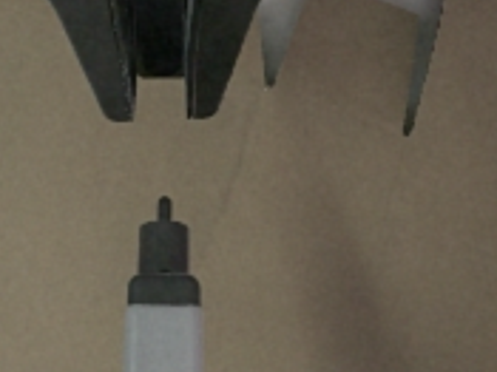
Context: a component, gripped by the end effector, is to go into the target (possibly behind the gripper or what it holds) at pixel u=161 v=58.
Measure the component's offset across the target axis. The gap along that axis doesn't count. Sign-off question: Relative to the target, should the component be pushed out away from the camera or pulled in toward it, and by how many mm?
In toward the camera, 6.9 mm
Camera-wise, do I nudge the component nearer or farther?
nearer
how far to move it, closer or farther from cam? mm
closer, 6.9 mm
